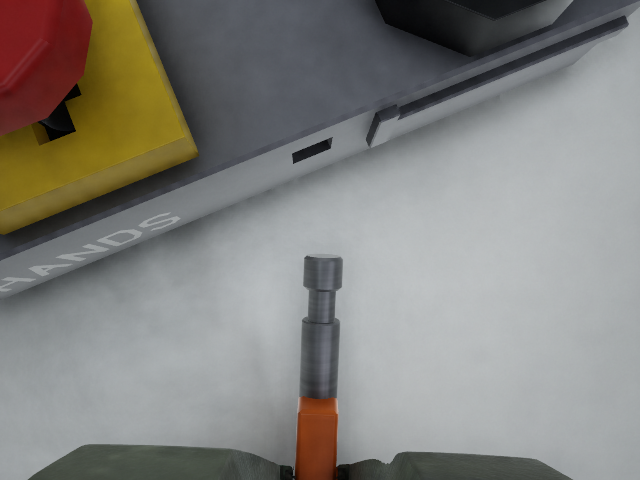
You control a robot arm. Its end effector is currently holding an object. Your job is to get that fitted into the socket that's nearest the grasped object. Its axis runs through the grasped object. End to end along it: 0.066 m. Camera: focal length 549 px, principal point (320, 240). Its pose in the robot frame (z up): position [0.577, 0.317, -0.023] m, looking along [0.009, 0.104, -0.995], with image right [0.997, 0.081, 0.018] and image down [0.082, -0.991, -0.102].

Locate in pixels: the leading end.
(323, 255)
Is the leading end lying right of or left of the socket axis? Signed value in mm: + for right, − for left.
-6.4
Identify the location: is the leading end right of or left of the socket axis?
Left
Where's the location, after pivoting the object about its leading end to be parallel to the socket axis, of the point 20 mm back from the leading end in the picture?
(362, 347)
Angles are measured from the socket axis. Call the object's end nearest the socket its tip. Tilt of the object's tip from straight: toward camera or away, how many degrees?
Toward, 10°
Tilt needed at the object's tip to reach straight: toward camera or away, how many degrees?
Away, 10°
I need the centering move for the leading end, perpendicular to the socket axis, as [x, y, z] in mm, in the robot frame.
[6.2, 3.4, -7.9]
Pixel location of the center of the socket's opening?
(312, 150)
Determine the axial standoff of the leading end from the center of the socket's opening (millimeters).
22.8
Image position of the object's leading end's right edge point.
(343, 256)
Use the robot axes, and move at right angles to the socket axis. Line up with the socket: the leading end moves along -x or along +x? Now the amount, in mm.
6.2 mm +x
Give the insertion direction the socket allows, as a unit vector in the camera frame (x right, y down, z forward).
[-0.39, -0.92, 0.07]
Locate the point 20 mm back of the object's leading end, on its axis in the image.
(319, 351)
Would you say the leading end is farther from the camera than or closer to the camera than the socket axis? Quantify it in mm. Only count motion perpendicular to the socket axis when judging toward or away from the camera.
8.4 mm closer
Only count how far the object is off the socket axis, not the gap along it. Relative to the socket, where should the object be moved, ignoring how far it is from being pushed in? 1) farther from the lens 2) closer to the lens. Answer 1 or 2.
1
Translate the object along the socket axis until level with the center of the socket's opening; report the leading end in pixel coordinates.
(280, 154)
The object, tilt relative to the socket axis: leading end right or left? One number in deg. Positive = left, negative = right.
-25
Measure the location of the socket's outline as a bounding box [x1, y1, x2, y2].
[291, 136, 332, 163]
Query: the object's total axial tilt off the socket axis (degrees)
27
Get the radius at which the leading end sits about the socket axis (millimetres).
10.6
